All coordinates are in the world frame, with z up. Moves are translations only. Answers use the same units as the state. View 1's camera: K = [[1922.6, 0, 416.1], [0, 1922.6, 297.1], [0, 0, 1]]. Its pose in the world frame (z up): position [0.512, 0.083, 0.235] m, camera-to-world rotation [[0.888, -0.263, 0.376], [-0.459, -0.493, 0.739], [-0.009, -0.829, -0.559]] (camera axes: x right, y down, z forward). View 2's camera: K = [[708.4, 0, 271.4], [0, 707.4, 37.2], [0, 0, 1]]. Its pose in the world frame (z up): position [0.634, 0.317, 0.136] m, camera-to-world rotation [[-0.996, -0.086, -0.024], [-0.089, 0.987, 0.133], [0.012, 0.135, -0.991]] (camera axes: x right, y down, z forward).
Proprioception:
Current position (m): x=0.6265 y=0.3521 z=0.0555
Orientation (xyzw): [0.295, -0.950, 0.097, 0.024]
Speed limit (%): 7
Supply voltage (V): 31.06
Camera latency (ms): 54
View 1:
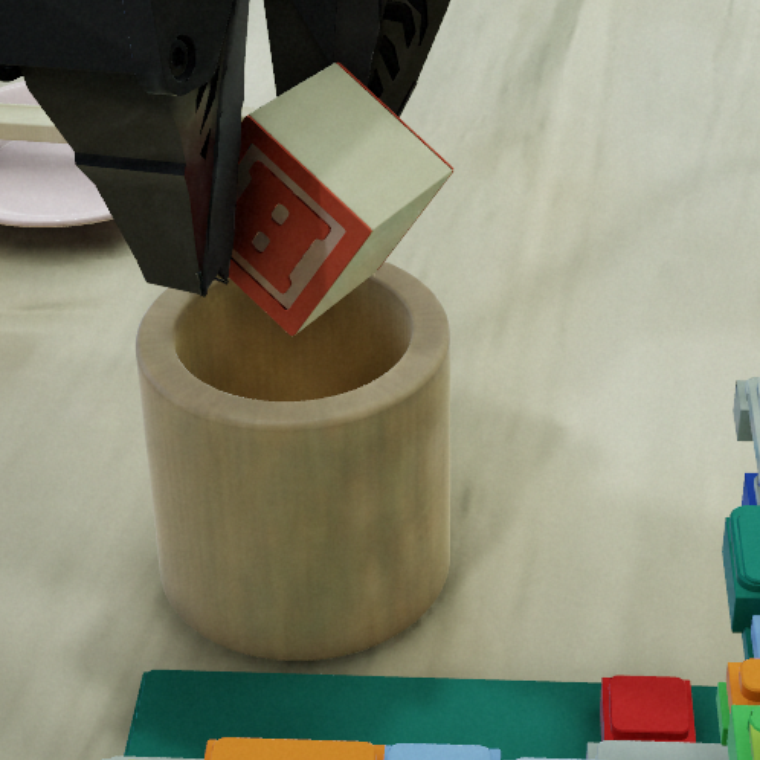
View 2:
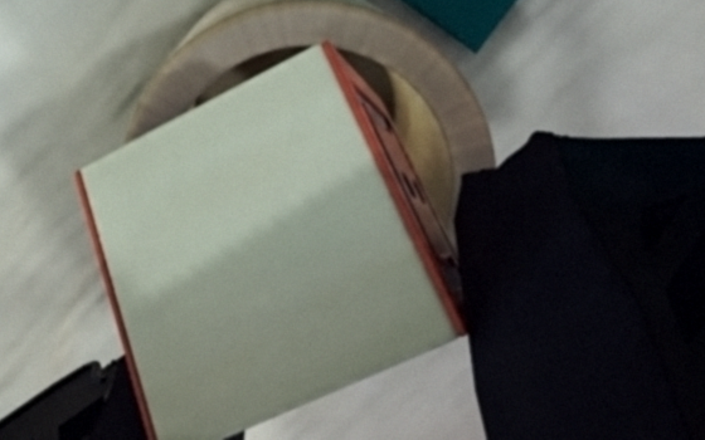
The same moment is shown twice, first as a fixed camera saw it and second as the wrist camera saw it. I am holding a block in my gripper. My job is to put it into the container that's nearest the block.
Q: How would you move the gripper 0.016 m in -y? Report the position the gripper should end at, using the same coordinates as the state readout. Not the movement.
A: x=0.6265 y=0.3361 z=0.0555
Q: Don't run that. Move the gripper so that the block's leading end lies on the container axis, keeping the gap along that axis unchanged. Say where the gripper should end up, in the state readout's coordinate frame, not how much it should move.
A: x=0.6278 y=0.3503 z=0.0555
